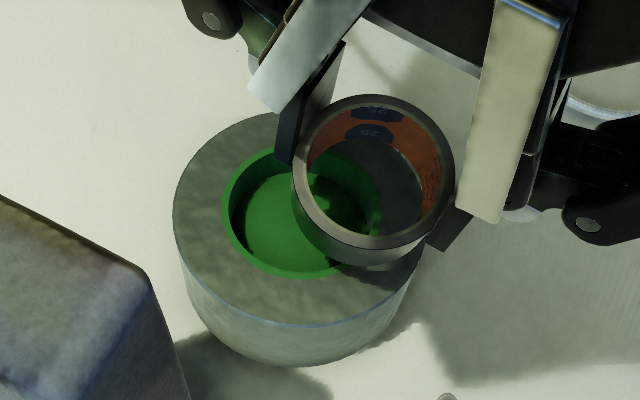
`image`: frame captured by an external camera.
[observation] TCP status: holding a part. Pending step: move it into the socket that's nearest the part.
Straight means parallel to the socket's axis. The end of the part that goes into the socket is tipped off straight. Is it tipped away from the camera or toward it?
away
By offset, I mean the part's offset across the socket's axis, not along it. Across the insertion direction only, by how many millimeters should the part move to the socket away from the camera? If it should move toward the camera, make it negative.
+5 mm
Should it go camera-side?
No.
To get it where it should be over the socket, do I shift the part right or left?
left
